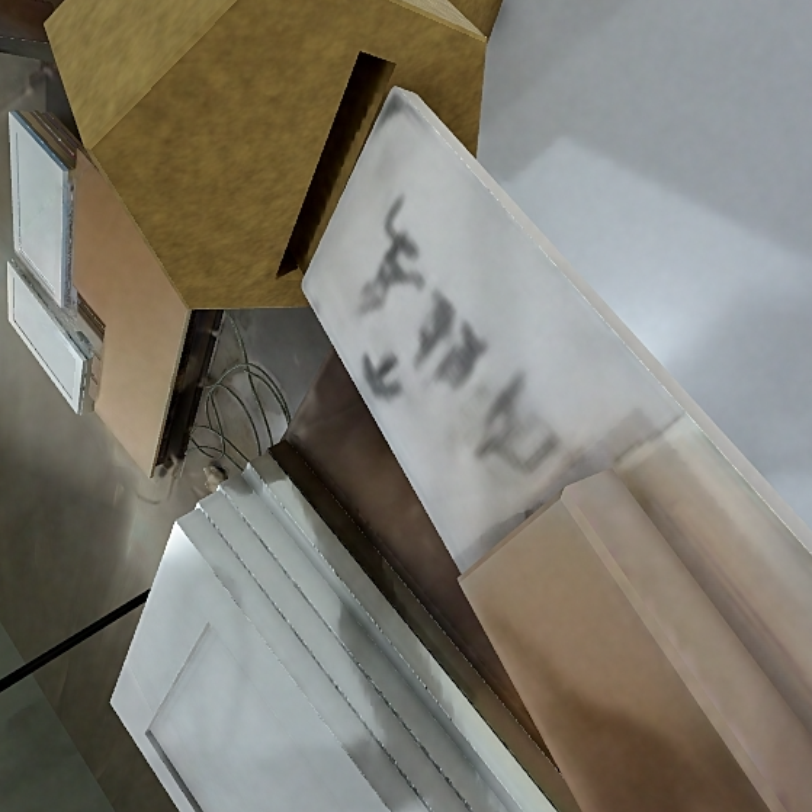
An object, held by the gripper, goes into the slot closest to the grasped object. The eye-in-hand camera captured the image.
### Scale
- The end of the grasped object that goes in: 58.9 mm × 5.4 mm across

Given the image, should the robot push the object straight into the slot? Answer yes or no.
No. Roll the object 3 deg anticlockwise, as seen from its rear end. Shift the object 2.8 mm to the left and 4.3 mm toward the viewer. Then guide it straight in.
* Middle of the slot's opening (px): x=328, y=184
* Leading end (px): x=350, y=196
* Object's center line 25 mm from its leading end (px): x=396, y=265
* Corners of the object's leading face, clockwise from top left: x=393, y=82, x=412, y=90, x=316, y=284, x=299, y=283
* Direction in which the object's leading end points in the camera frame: [-0.50, -0.74, 0.44]
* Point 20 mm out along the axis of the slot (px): x=362, y=238
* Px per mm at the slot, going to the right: 4.1
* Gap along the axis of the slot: 2.9 mm
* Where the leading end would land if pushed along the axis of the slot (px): x=345, y=189
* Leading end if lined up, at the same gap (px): x=333, y=191
